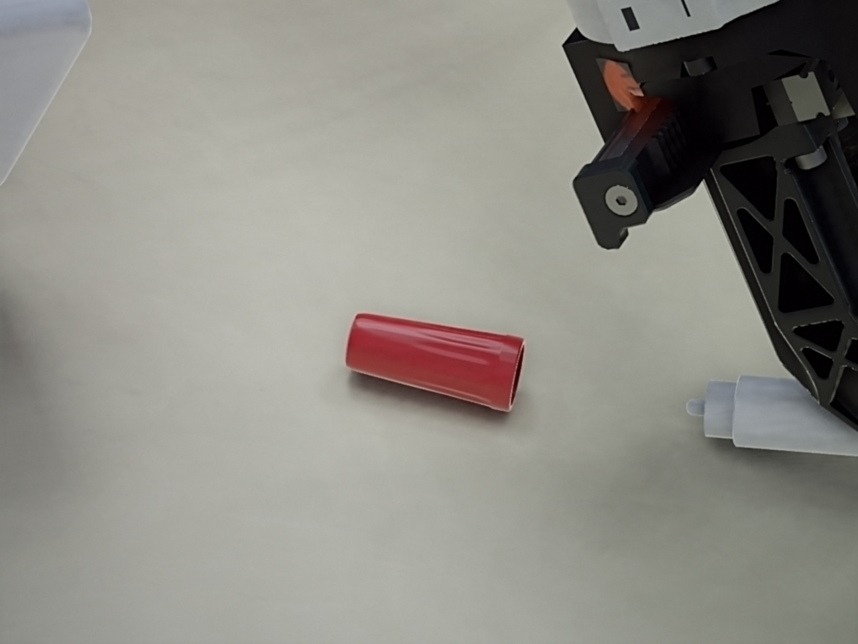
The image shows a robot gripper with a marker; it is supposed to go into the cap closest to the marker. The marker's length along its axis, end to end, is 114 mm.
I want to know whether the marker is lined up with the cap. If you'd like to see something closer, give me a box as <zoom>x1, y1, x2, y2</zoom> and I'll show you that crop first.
<zoom>338, 20, 858, 540</zoom>
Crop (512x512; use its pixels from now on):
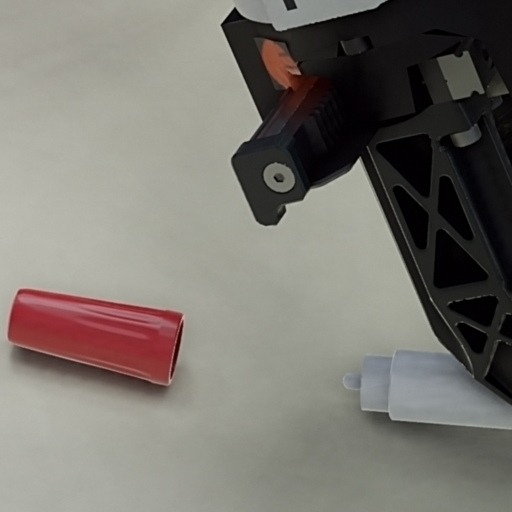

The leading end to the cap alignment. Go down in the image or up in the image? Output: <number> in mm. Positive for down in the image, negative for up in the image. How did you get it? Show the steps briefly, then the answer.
Leading end at (343, 380), cap at (176, 349)
Gap along the axis ≈ 34.8 mm
Pushed straight in, it lands at (178, 345)
Its miss has a component of 4.2 px up in the image
Scale that way ≈ 4.83 px/mm
Offset = 4.2 / 4.83 = 0.9 mm
Final answer: 0.9

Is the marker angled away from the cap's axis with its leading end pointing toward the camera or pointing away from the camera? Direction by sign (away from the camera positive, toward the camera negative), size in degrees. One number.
6

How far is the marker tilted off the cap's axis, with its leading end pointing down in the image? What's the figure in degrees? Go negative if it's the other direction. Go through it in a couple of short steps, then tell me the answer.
Leading end at (343, 380)
20 mm back along its center line: (439, 387)
If it were straight, that would be at (438, 400)
The difference has a component of 12.6 px up in the image
At about 4.87 px/mm, that's 12.6 / 4.87 = 2.6 mm
Its rear end leans asin(2.6 / 20) = 7° that way, so its leading end points down in the image
Final answer: 7

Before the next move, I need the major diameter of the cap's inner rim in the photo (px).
62

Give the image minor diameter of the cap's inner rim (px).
5

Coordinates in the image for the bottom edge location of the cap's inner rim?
(170, 380)

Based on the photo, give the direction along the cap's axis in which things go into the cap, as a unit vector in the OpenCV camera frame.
[-0.97, -0.20, 0.11]

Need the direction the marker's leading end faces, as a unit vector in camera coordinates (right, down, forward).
[-0.97, -0.07, 0.22]

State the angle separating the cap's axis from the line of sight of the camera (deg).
85

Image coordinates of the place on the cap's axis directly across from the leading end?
(341, 384)
